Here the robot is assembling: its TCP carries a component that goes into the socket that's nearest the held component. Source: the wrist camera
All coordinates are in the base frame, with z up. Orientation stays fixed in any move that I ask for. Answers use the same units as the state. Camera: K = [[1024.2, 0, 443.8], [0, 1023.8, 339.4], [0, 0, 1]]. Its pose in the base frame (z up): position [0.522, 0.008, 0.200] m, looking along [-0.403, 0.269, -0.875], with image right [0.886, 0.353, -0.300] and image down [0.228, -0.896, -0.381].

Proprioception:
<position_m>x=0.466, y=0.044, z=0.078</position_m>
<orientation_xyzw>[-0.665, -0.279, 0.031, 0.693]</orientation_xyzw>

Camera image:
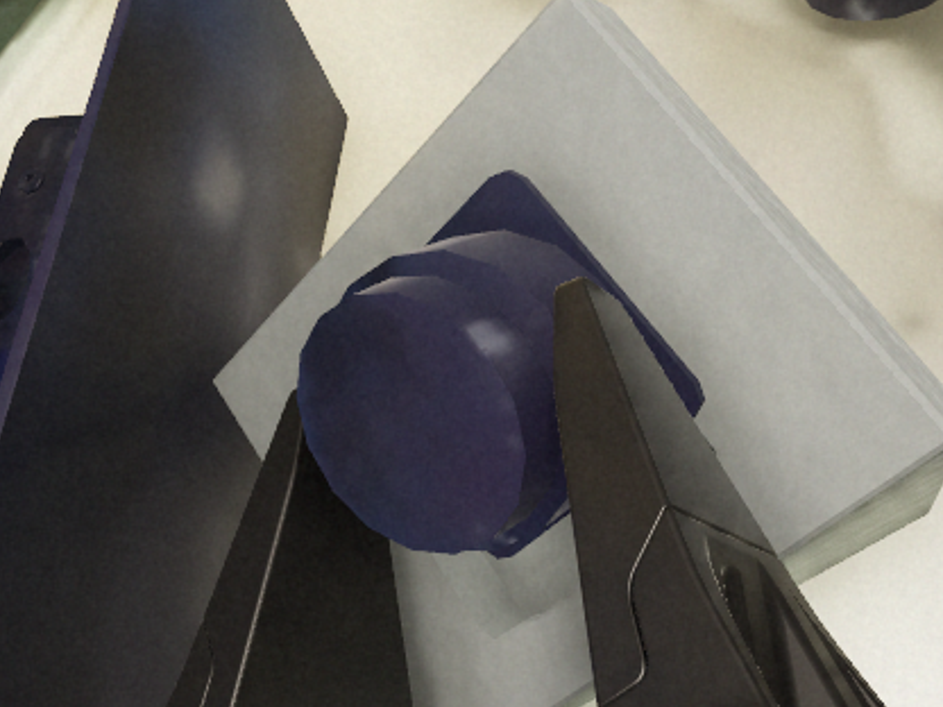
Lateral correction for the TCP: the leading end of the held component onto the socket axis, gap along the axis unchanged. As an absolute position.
x=0.466, y=0.035, z=0.073

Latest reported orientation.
[-0.665, -0.279, 0.031, 0.693]
